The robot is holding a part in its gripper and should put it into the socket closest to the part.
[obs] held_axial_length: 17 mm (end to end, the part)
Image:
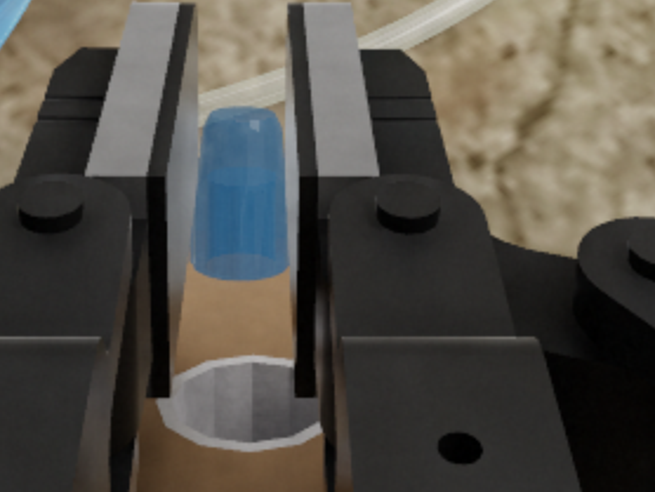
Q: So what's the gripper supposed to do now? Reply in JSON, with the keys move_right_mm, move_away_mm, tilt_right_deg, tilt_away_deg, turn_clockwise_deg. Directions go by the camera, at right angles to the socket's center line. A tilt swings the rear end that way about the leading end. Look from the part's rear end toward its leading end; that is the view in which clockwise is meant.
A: {"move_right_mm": 1.1, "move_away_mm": -3.9, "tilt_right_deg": -1, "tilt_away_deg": -4, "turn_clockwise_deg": 0}
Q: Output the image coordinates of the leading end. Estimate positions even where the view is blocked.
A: (240, 264)
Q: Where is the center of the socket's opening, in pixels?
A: (251, 400)
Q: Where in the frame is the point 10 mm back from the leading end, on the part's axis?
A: (241, 176)
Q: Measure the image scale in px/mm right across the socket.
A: 9.1
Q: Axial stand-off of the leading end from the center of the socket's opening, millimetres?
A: 13.9 mm
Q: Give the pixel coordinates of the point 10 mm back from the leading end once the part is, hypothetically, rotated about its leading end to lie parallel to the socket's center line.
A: (240, 178)
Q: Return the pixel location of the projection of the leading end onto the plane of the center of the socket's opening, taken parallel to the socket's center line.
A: (241, 382)
